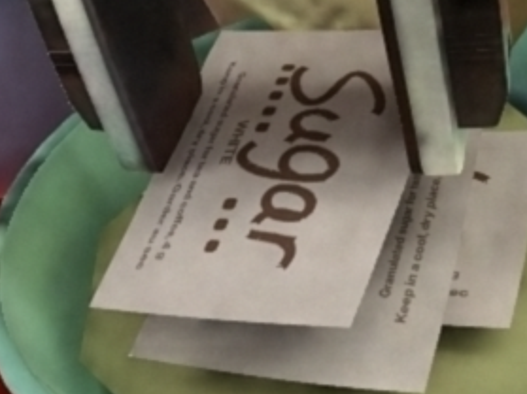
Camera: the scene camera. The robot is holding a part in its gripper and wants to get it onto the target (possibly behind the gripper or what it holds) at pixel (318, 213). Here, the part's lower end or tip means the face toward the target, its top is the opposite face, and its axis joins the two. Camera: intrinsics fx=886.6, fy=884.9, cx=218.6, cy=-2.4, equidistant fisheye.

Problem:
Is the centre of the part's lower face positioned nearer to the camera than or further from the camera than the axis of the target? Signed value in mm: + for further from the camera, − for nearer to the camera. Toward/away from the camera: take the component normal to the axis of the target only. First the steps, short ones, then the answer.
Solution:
Lower end at [288, 152], target at [318, 213]
Gap along the axis ≈ 11.4 mm
Pushed straight on, it lands at [303, 210]
Its miss has a component of 6.7 px further from the camera
Scale that way ≈ 4.36 px/mm
Offset = 6.7 / 4.36 = 1.5 mm
So: 1.5
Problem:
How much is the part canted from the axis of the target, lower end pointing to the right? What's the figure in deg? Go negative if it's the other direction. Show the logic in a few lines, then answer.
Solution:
Lower end at [288, 152]
10 mm back along its center line: [273, 95]
If it were straight, that would be at [272, 95]
The difference has a component of 0.5 px to the right
At about 7.34 px/mm, that's 0.5 / 7.34 = 0.1 mm
Its top leans asin(0.1 / 10) = 1° that way, so its lower end points to the left
So: -1
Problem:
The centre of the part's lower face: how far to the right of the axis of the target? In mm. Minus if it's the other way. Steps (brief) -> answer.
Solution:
Lower end at [288, 152], target at [318, 213]
Gap along the axis ≈ 11.4 mm
Pushed straight on, it lands at [303, 210]
Its miss has a component of 13.6 px to the left
Scale that way ≈ 6.72 px/mm
Offset = 13.6 / 6.72 = 2.0 mm
So: -2.0
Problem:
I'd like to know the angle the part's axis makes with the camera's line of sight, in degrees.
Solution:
53
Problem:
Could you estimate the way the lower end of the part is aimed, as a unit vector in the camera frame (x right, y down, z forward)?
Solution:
[0.24, 0.87, 0.43]
